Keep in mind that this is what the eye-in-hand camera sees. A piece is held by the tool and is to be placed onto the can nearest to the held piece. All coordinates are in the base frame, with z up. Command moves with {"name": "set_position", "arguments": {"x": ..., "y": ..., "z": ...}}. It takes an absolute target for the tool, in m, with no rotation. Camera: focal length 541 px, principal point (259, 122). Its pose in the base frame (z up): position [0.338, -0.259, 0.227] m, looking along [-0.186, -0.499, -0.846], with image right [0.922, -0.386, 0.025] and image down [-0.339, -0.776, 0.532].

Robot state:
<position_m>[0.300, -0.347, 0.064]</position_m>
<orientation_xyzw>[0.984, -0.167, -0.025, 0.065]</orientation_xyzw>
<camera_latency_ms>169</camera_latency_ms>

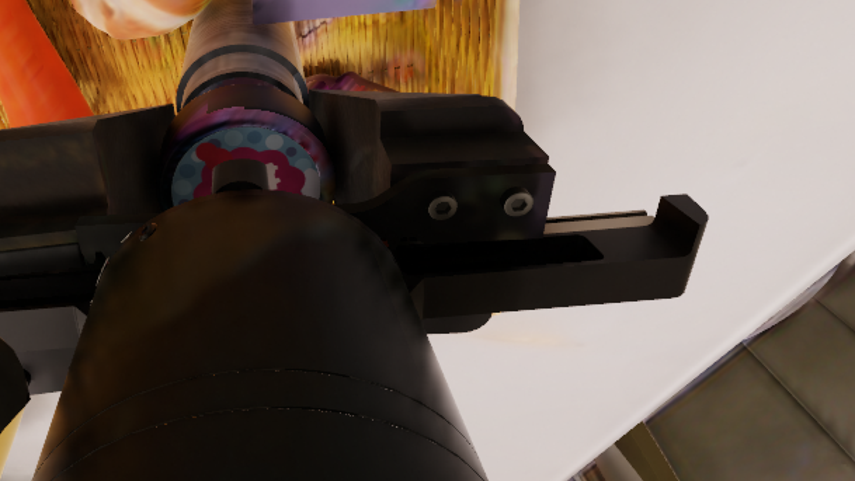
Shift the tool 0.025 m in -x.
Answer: {"name": "set_position", "arguments": {"x": 0.275, "y": -0.347, "z": 0.064}}
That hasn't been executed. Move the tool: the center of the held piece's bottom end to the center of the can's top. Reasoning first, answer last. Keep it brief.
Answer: Now at [0.300, -0.347, 0.064]
Move by [0.001, 0.003, -0.012]
x: 0.300 + 0.001 = 0.301
y: -0.347 + 0.003 = -0.344
z: 0.064 - 0.012 = 0.052
Answer: {"name": "set_position", "arguments": {"x": 0.301, "y": -0.344, "z": 0.052}}
